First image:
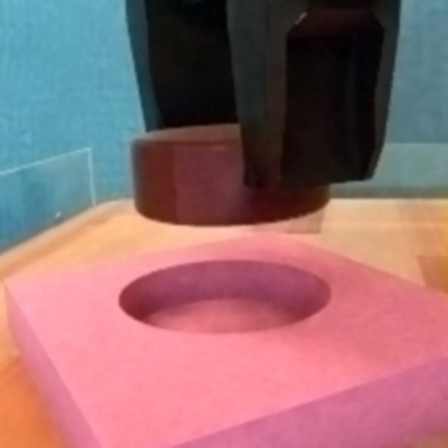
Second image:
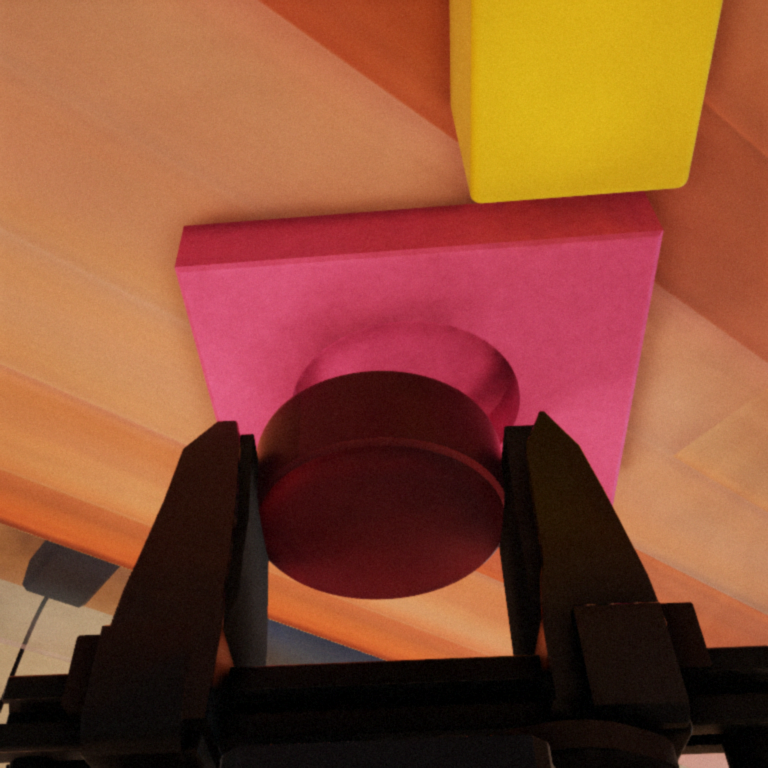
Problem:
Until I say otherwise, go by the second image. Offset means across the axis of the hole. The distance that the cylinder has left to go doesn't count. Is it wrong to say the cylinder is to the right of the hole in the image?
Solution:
Yes
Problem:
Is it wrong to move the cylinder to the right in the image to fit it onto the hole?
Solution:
No
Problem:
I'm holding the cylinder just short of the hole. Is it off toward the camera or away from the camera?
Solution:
It's off toward the camera.
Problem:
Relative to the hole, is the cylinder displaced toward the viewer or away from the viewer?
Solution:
Toward the viewer
